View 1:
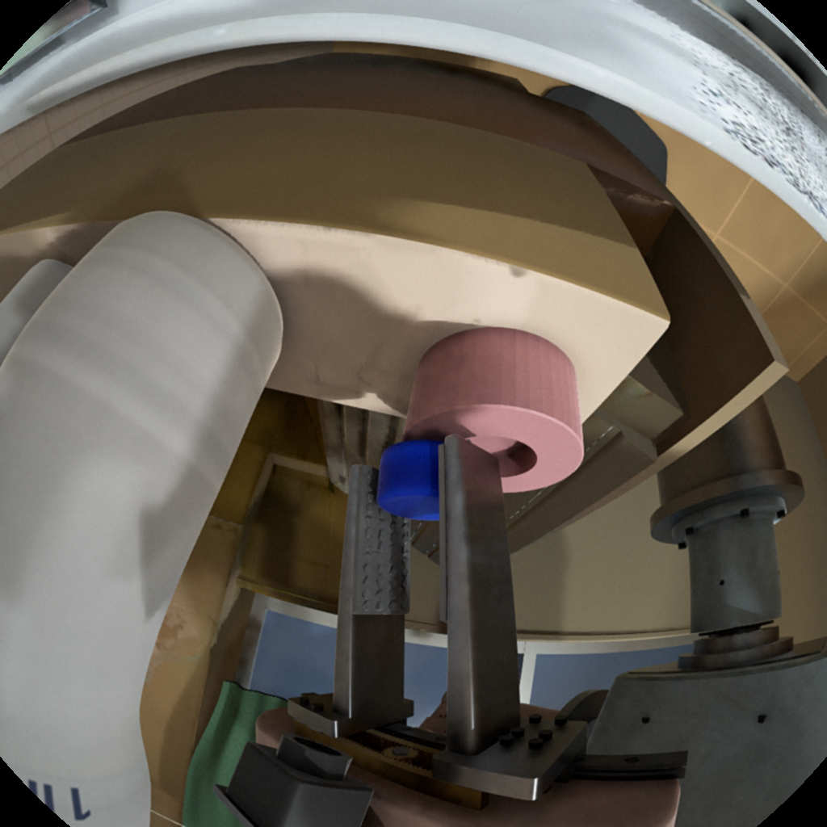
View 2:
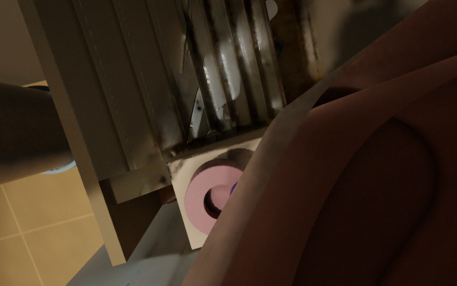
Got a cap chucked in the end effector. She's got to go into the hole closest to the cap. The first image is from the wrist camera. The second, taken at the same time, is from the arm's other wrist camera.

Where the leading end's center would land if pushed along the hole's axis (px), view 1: (429, 447)
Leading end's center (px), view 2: (248, 196)
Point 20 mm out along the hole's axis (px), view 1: (487, 512)
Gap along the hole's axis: 5 mm
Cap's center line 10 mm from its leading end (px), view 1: (425, 488)
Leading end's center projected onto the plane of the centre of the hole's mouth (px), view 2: (246, 194)
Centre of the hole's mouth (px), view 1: (491, 458)
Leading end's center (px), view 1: (427, 461)
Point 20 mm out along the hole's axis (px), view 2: (223, 213)
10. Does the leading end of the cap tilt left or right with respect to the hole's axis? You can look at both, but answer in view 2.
Right
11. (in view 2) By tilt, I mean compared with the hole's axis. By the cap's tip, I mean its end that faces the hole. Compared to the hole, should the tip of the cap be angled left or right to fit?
Left.
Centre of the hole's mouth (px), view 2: (222, 202)
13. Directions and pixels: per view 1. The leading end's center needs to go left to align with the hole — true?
No
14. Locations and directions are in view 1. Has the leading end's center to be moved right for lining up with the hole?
Yes
